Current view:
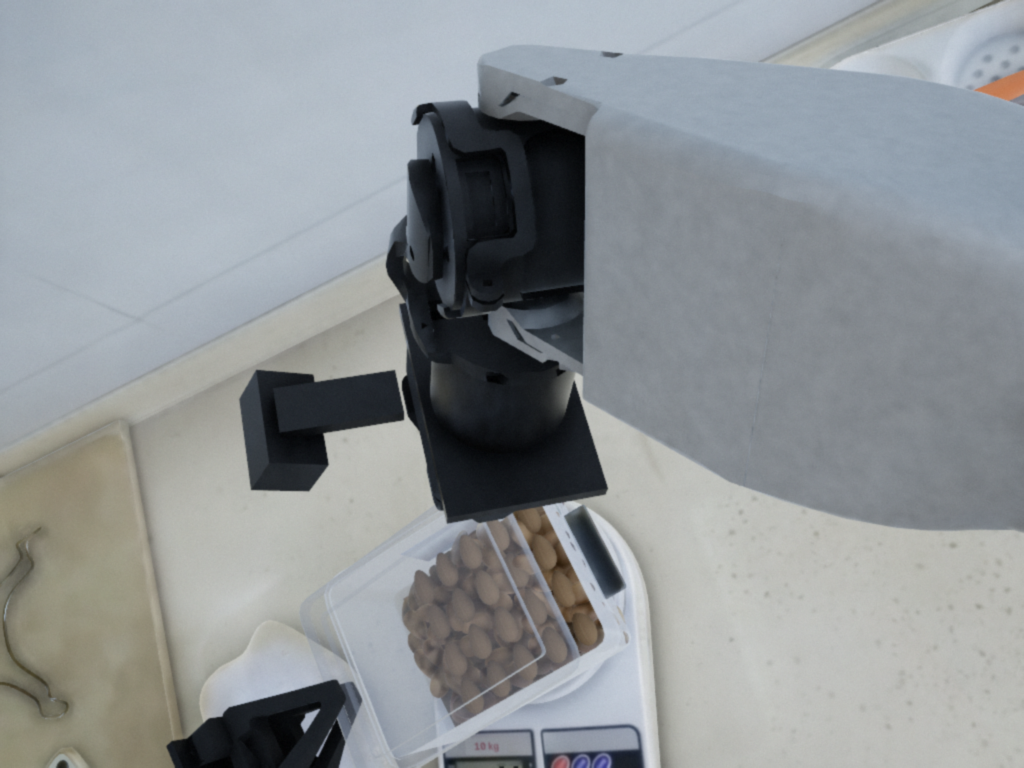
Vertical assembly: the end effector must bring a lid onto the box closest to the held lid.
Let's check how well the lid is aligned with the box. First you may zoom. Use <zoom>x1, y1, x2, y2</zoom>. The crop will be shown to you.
<zoom>150, 188, 730, 768</zoom>
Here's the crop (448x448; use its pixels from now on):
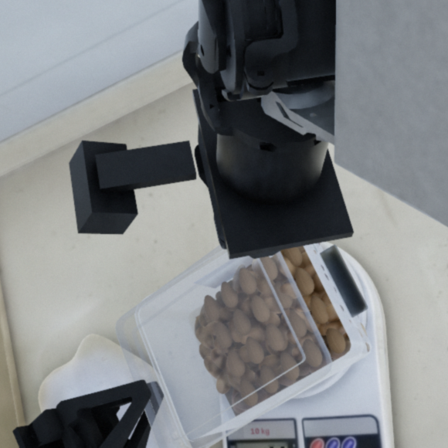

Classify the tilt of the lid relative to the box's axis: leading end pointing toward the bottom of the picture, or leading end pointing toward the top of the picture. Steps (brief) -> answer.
Leading end at (219, 343)
10 mm back along its center line: (211, 344)
If it were straight, that would be at (213, 343)
The difference has a component of 0.9 px toward the bottom of the picture
At about 1.35 px/mm, that's 0.9 / 1.35 = 0.7 mm
Its rear end leans asin(0.7 / 10) = 4° that way, so its leading end points toward the top of the picture
So: up

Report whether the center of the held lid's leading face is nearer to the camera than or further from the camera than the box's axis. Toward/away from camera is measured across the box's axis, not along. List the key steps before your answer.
Leading end at (219, 343), box at (239, 328)
Gap along the axis ≈ 21.1 mm
Pushed straight on, it lands at (231, 344)
Its miss has a component of 6.5 px further from the camera
Scale that way ≈ 1.13 px/mm
Offset = 6.5 / 1.13 = 5.8 mm
So: further

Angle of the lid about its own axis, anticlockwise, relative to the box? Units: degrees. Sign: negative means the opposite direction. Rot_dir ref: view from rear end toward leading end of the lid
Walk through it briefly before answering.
Across its leading end, its midline runs from (188, 272) to (252, 421)
Matched to the box, that would run from (189, 272) to (251, 421)
So it's rolled about 0°
So: 0

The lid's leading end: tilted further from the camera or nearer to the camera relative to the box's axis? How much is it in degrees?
nearer, 8 degrees

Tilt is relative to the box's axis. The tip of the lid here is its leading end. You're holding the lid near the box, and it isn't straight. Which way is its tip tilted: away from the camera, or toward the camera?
toward

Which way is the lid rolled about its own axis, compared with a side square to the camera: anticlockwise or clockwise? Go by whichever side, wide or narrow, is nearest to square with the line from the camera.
anticlockwise

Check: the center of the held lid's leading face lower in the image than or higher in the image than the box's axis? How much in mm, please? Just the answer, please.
lower, 12.7 mm
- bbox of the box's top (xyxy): [134, 213, 358, 446]
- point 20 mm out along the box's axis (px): (227, 327)
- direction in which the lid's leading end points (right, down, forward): [0.52, 0.16, 0.84]
